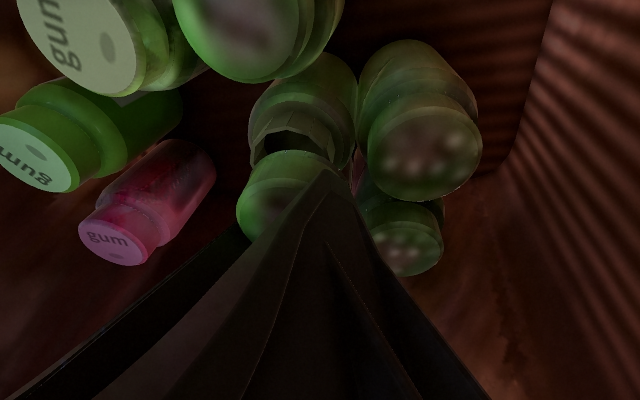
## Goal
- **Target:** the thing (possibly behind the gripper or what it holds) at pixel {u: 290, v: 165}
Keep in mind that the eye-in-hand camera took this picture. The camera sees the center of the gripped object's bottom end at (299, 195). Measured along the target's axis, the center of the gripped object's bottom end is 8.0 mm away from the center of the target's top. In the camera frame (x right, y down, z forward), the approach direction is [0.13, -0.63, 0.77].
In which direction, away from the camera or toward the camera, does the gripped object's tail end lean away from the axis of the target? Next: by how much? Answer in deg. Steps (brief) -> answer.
If it were straight, the gripped object would be seen about 40° from end-on
It's seen about 40° from end-on
Its tail end leans 40 - 40 = 0°
So: 0°
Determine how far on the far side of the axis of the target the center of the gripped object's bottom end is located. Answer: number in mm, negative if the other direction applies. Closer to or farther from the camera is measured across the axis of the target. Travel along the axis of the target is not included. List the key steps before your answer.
Leading end at (299, 195), target at (290, 165)
Gap along the axis ≈ 8.0 mm
Pushed straight on, it lands at (303, 183)
Its miss has a component of 12.4 px away from the camera
Scale that way ≈ 2.06 px/mm
Offset = 12.4 / 2.06 = 6.0 mm
So: +6.0
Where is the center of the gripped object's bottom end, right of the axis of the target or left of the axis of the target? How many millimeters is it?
7.0 mm right
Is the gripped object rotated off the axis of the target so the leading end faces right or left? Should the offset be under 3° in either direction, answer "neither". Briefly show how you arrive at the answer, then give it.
Leading end at (299, 195)
10 mm back along its center line: (294, 213)
If it were straight, that would be at (293, 213)
The difference has a component of 0.2 px right
At about 2.87 px/mm, that's 0.2 / 2.87 = 0.1 mm
Its tail end leans asin(0.1 / 10) = 1° that way, so its leading end points left
So: neither
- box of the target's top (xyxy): [249, 126, 331, 198]
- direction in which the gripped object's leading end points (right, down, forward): [0.12, -0.63, 0.76]
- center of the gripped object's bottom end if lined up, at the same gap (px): (285, 177)
